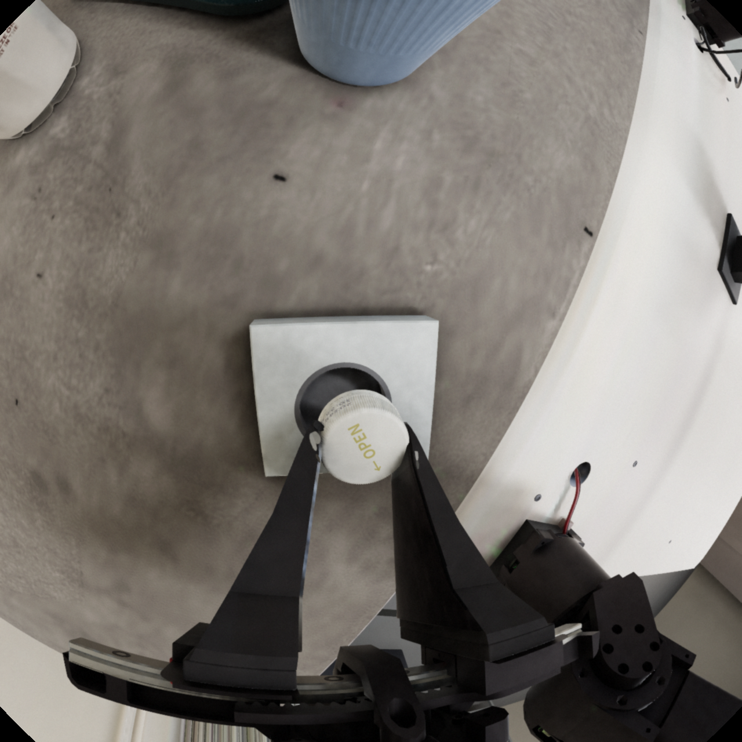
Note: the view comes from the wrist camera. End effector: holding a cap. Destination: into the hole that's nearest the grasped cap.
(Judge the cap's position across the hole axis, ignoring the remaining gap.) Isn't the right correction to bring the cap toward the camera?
Yes

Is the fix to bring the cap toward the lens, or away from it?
Toward the lens, 2.6 mm.

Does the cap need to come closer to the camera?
Yes.

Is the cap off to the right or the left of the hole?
It's off to the right.
